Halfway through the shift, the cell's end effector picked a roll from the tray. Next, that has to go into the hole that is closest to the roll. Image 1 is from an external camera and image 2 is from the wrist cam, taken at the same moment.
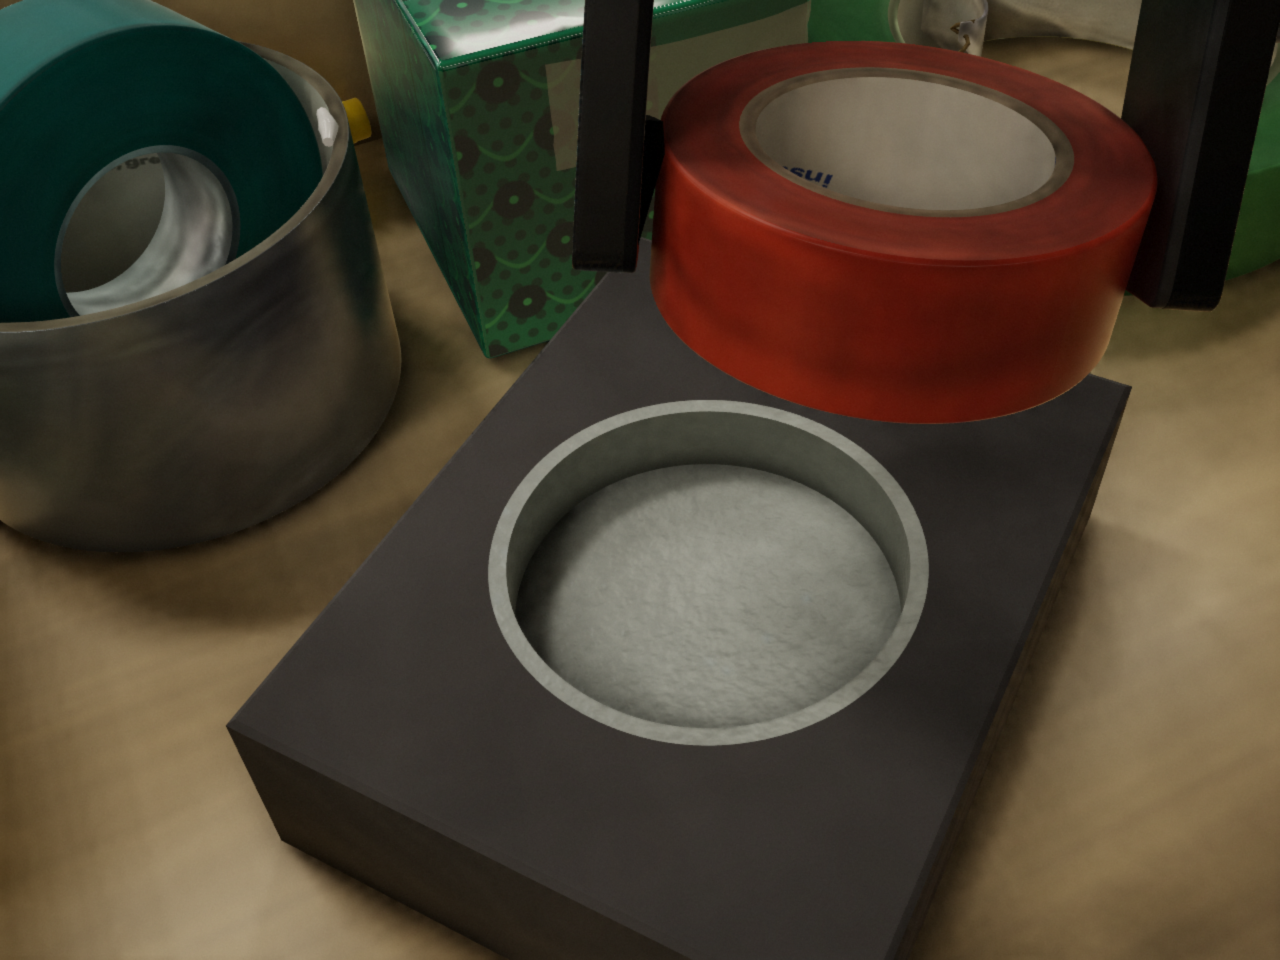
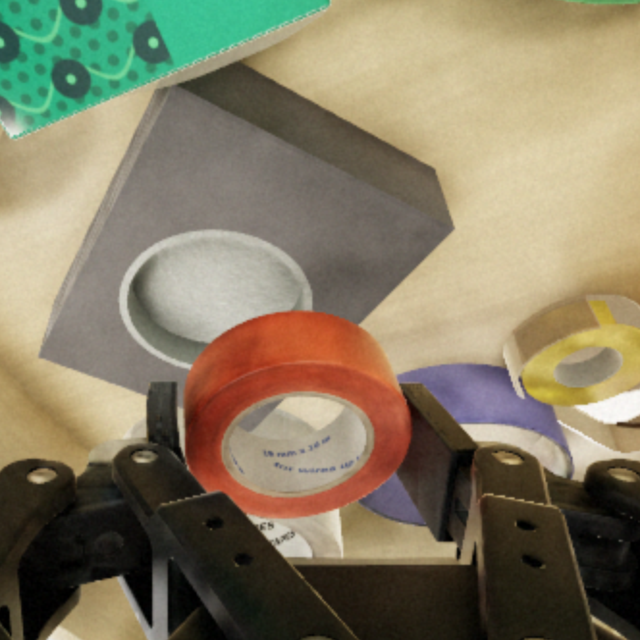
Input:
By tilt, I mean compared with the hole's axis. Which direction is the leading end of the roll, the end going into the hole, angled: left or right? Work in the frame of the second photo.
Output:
left
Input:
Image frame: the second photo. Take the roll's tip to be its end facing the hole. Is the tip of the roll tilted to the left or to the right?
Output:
The tip is tilted to the left.
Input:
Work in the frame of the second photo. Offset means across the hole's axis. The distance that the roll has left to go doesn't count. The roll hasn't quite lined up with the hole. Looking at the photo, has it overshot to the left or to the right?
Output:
It has overshot to the right.
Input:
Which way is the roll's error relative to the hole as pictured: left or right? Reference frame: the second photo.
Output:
Right
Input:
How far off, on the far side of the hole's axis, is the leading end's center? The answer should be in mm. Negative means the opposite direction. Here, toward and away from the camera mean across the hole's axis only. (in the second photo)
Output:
-7
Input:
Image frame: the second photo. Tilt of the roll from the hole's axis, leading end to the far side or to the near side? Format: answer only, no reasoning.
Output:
Far side
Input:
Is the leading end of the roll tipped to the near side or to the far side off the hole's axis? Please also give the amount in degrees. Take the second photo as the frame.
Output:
Far side, 8 deg
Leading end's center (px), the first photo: (877, 288)
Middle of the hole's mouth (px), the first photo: (707, 553)
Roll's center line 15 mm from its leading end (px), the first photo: (899, 170)
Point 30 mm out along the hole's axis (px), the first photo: (707, 394)
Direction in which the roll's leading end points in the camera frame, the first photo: [-0.05, 0.77, 0.63]
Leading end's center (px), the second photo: (286, 394)
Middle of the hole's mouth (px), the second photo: (214, 308)
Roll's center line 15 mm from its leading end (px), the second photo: (294, 436)
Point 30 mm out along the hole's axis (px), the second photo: (210, 383)
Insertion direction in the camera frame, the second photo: [0.06, -0.73, 0.68]
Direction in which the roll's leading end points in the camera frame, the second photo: [-0.01, -0.63, 0.78]
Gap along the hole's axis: 39 mm
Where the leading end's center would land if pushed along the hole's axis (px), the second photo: (282, 292)
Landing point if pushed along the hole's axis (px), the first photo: (850, 509)
